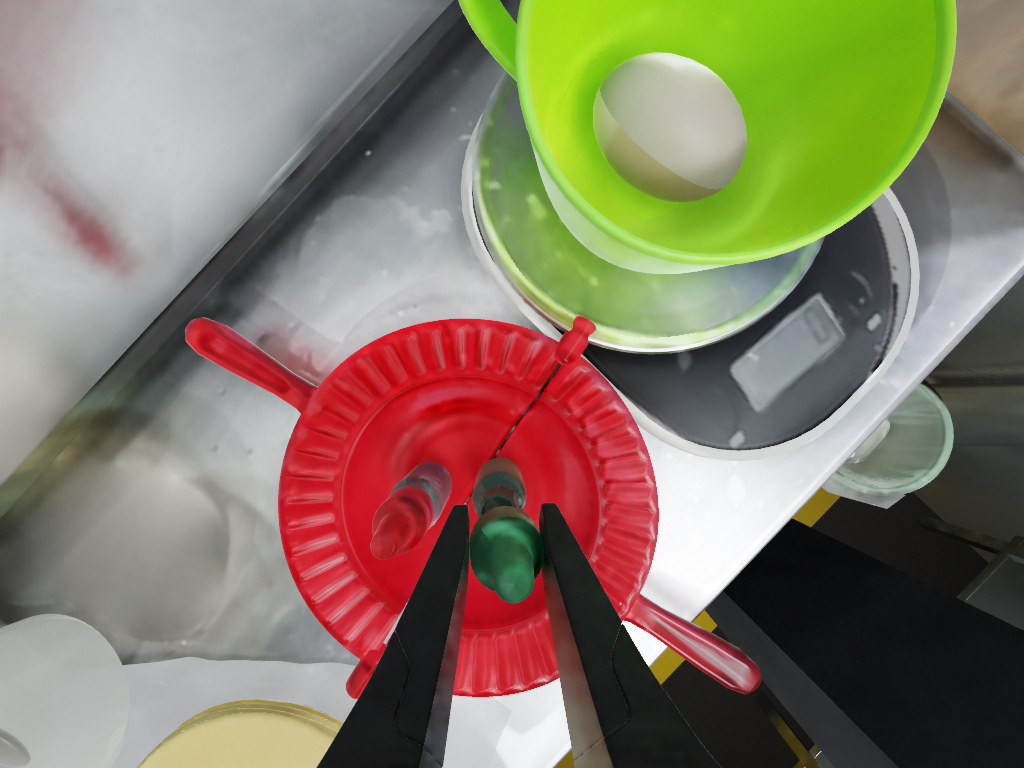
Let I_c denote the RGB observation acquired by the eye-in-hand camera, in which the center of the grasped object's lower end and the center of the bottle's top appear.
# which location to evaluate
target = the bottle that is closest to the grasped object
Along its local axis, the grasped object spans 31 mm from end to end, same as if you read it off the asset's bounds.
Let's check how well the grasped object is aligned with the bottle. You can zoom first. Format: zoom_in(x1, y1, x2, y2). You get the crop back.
zoom_in(380, 420, 580, 620)
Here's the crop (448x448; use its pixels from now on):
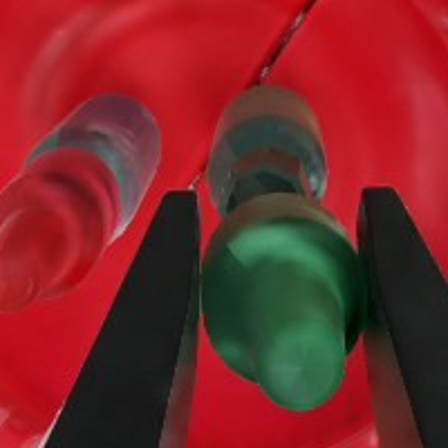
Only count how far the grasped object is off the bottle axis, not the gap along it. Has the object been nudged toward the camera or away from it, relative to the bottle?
Toward it
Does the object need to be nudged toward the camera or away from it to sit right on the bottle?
Away from it
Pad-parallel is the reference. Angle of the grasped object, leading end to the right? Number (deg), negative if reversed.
0.2
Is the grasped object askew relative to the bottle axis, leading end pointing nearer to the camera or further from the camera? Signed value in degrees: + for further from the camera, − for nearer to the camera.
5.3
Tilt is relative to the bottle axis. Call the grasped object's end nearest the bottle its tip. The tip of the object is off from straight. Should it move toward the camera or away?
toward
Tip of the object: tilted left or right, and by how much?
Left by 3.2°
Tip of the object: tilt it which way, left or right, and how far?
3.2° to the right
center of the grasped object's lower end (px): (277, 268)
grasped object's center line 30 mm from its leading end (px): (286, 361)
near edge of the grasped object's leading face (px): (288, 189)
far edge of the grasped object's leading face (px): (267, 348)
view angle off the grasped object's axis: 16.5°
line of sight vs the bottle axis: 18.1°
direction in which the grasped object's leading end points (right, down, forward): [-0.05, 0.09, 0.99]
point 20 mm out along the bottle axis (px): (255, 253)
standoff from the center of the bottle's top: 31 mm
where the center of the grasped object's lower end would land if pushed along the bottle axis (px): (285, 195)
